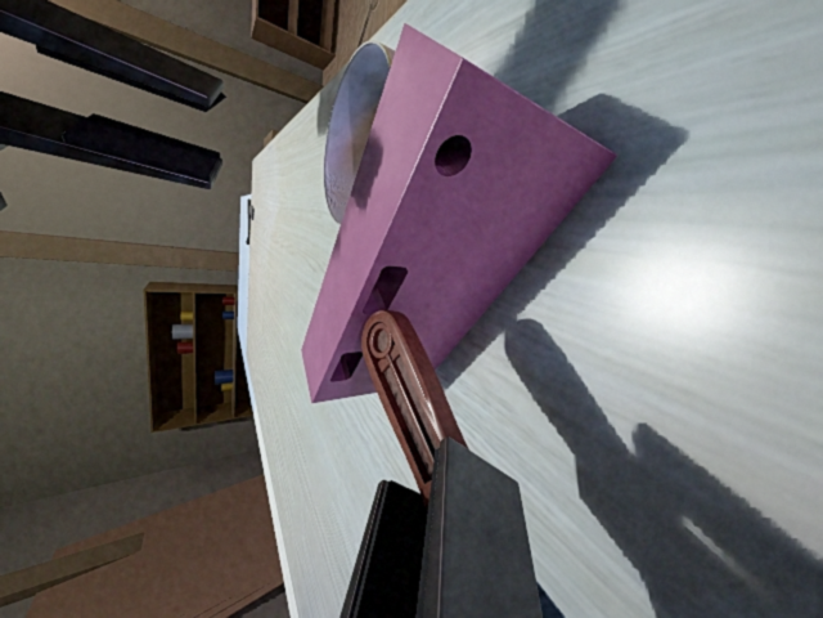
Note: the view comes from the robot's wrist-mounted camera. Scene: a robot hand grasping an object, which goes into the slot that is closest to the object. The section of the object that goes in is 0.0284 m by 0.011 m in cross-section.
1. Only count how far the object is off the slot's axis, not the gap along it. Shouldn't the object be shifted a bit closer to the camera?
Yes
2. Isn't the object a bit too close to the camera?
No
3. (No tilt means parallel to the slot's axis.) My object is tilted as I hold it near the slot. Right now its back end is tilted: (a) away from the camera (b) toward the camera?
a
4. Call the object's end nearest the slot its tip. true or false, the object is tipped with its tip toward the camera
true
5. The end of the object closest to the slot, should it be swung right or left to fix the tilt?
It should be swung right.
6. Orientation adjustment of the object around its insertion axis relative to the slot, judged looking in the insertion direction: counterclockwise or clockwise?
counterclockwise
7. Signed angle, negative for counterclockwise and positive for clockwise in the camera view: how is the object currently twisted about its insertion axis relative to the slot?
12°
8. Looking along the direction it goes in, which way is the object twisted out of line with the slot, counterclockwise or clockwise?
It's twisted 12° clockwise out of line.
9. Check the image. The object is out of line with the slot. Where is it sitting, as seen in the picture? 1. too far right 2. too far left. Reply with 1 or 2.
2
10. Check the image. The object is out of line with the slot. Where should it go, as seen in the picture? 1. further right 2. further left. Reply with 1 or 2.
1
